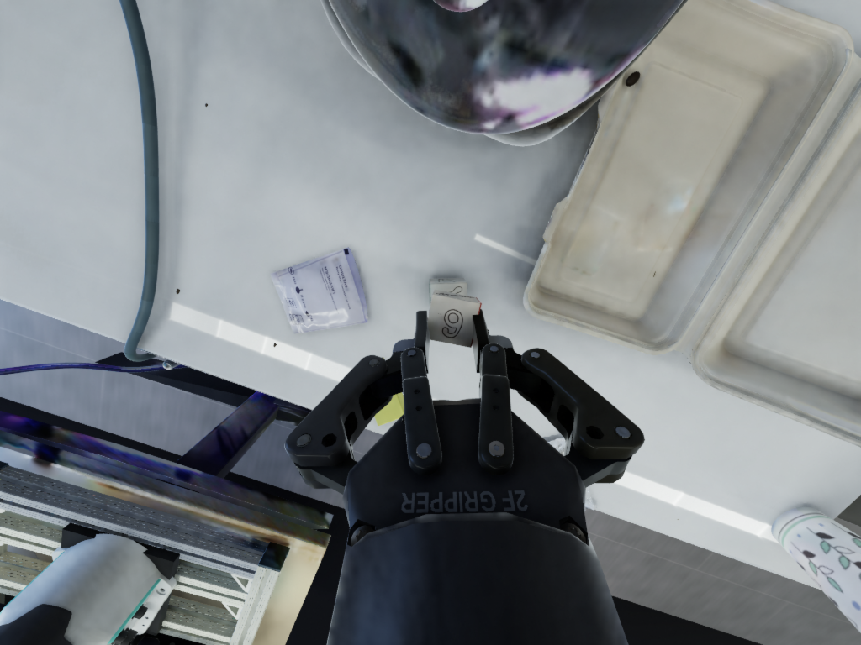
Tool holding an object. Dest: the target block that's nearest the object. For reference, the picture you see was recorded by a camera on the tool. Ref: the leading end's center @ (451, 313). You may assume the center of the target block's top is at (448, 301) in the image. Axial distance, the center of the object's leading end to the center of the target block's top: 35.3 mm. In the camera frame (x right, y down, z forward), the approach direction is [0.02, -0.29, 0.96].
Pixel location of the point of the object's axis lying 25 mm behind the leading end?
(452, 319)
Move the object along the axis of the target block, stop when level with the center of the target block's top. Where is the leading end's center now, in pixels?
(448, 301)
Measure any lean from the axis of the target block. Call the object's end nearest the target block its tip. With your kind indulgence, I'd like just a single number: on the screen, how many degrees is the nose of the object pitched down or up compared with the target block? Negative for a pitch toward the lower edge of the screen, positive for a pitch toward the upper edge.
-6°
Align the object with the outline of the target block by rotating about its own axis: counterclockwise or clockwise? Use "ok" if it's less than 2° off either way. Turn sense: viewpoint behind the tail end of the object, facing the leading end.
Counterclockwise
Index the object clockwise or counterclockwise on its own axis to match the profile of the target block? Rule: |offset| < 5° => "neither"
Counterclockwise
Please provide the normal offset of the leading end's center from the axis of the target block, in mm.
0.8 mm
